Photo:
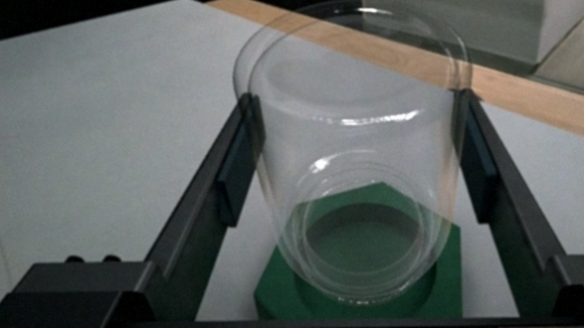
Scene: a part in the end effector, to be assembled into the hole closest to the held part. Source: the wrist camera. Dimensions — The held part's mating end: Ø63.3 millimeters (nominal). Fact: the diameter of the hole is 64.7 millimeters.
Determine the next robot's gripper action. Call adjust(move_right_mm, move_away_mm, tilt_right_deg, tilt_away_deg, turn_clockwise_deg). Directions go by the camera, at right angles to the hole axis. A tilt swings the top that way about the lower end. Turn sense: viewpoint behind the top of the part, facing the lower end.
adjust(-0.2, -4.9, 0, 9, 0)
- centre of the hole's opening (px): (364, 257)
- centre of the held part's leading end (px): (363, 233)
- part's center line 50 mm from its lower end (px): (359, 158)
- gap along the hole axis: 8.9 mm
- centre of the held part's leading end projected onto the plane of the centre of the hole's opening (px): (364, 247)
